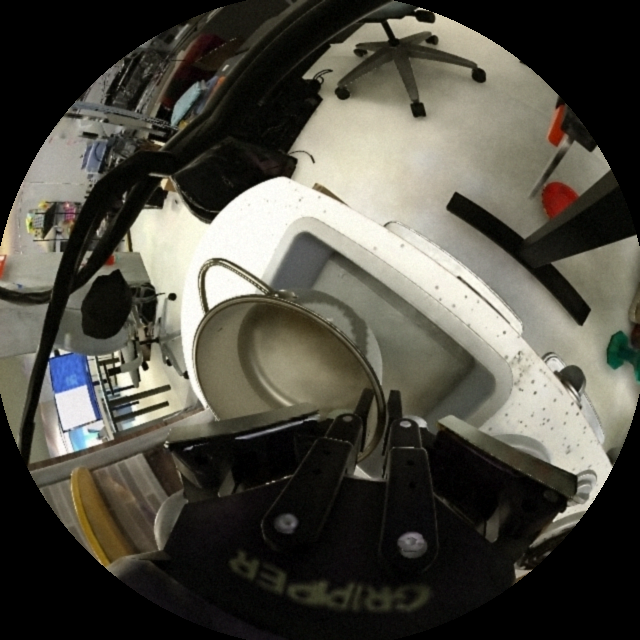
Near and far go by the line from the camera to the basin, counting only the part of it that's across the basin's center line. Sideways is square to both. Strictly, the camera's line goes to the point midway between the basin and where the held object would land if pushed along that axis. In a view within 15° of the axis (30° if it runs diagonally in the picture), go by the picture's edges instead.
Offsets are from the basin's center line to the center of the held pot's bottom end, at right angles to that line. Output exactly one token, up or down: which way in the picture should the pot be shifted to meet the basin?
down
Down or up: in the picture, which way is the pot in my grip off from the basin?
up
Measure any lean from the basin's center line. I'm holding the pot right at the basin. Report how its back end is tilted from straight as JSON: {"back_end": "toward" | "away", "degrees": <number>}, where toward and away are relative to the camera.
{"back_end": "toward", "degrees": 3}
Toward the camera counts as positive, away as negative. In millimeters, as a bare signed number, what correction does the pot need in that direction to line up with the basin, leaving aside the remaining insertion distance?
6.9
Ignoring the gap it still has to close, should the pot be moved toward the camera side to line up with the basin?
Yes
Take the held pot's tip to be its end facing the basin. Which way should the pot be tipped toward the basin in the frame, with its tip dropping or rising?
dropping
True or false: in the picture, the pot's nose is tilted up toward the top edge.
True
